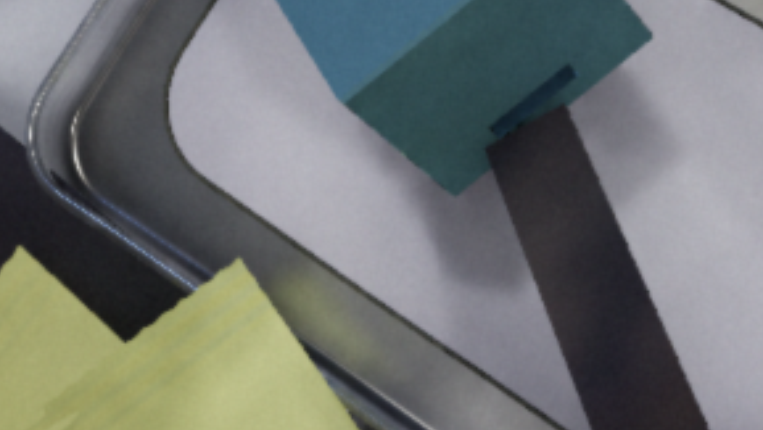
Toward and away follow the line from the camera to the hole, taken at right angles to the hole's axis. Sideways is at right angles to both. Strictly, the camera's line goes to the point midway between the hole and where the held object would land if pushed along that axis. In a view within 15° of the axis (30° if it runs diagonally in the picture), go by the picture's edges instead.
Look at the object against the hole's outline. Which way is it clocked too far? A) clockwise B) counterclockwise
A
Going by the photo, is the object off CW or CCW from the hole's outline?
It's off 7.1° CW.
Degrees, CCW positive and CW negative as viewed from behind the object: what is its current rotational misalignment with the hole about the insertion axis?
-7.1°
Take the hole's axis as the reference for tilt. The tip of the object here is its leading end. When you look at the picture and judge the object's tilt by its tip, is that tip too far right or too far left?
The tip is too far right.
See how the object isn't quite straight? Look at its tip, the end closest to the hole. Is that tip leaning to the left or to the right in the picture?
Right
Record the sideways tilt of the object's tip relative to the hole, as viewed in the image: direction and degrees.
Right, 10.1°
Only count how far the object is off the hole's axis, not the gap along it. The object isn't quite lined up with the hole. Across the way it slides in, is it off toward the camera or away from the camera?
away
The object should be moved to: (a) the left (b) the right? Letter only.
b
